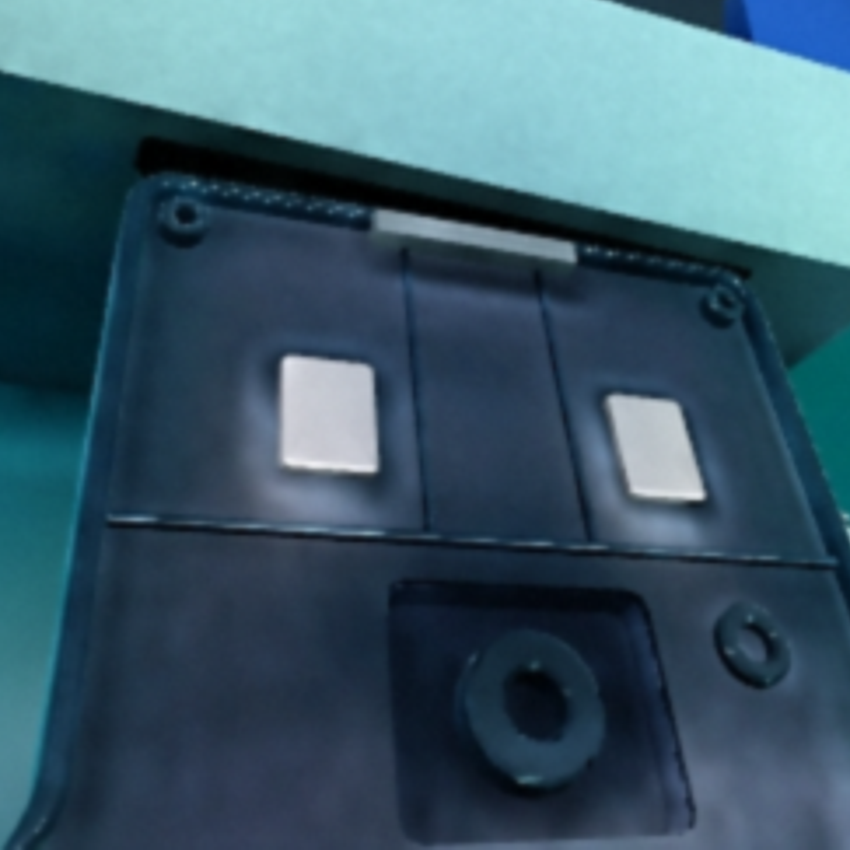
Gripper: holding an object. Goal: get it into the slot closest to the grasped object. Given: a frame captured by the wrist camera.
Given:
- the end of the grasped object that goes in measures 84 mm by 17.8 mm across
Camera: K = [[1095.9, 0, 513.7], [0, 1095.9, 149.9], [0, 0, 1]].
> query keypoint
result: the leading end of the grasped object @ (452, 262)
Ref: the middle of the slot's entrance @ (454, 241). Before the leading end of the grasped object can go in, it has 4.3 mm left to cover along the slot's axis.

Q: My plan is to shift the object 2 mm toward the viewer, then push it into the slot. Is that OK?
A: No. That move goes the wrong way. Swing the object's back end 7.4° to the left and 10.3° away from the viewer, pivoting on its leading end. Move the object 2 mm away from the viewer. Then push it straight in.
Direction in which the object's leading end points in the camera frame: [-0.14, -0.68, 0.72]
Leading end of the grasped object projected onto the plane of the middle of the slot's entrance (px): (453, 235)
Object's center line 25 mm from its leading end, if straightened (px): (445, 444)
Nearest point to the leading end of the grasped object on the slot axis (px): (453, 269)
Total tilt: 12.7°
